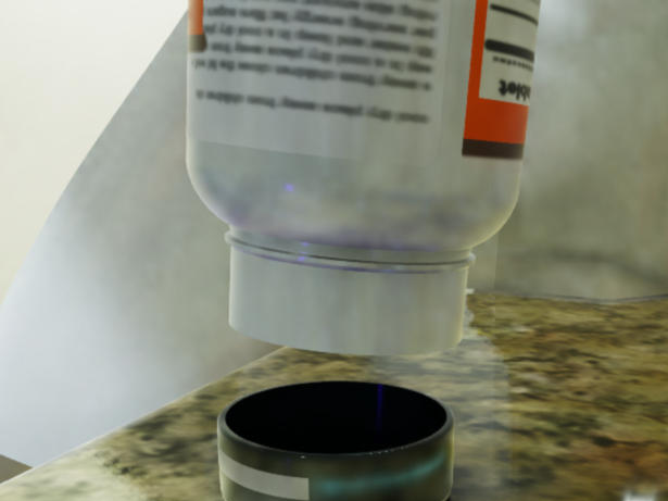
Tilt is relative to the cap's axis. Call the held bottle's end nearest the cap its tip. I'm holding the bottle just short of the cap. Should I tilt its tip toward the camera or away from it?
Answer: Away from the camera.
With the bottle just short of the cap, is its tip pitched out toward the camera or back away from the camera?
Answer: Out toward the camera
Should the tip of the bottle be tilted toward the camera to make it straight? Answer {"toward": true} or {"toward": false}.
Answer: {"toward": false}
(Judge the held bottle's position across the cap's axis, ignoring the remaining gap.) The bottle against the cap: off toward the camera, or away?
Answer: toward the camera
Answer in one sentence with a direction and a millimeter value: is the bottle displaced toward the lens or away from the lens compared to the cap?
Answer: It is displaced 5 mm toward the lens.
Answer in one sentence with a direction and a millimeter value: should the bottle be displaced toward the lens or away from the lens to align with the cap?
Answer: It should be displaced 5 mm away from the lens.
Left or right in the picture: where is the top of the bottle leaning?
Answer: Right
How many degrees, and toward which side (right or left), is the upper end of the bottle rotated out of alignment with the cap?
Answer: 4° to the right
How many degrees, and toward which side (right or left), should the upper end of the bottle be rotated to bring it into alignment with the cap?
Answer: 4° to the left
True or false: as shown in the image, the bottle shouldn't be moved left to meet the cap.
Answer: False
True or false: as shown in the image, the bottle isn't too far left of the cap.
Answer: True
